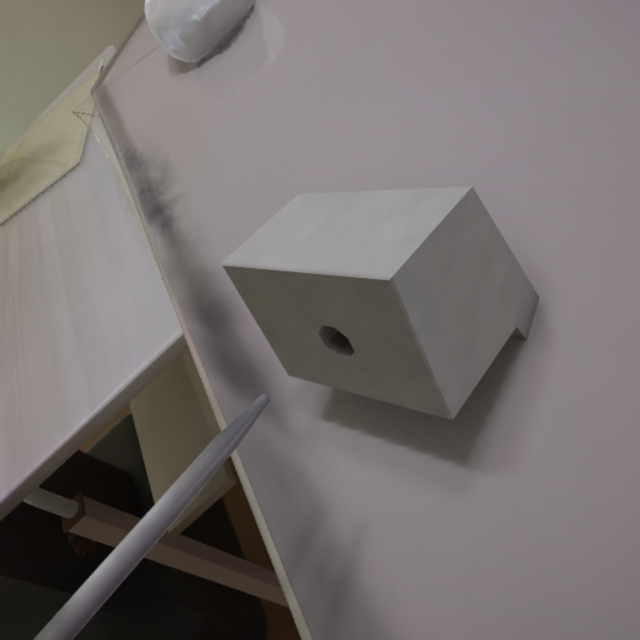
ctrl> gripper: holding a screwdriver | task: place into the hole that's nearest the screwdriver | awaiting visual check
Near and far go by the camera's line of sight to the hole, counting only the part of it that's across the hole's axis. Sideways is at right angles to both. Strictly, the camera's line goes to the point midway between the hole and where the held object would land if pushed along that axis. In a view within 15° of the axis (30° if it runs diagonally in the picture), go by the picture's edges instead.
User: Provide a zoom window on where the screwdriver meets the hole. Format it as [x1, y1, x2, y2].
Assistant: [180, 260, 440, 520]
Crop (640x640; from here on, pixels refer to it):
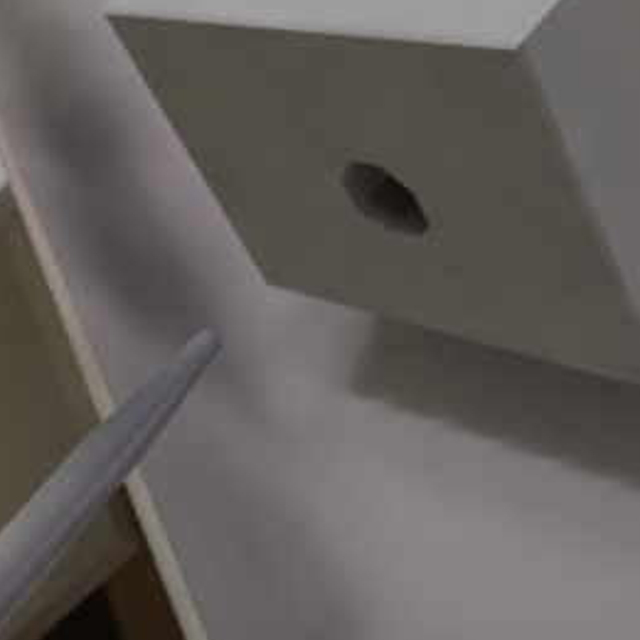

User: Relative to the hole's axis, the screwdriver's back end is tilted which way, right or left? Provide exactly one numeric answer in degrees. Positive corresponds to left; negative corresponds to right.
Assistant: -1

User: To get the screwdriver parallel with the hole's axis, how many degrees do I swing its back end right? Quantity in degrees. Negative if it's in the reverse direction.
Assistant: -1

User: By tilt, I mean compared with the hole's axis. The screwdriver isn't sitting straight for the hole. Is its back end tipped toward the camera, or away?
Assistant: Toward

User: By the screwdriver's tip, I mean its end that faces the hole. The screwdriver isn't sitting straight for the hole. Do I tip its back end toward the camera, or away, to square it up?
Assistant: Away

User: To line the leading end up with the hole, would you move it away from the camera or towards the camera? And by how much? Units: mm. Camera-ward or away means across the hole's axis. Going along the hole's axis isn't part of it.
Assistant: 3 mm towards

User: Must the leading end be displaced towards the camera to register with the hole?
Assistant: yes
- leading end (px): [214, 336]
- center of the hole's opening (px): [384, 202]
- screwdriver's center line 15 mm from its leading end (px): [126, 438]
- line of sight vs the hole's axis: 62°
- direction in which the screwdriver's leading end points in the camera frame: [0.56, -0.64, 0.53]
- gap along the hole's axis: 25 mm
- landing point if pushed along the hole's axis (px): [350, 186]
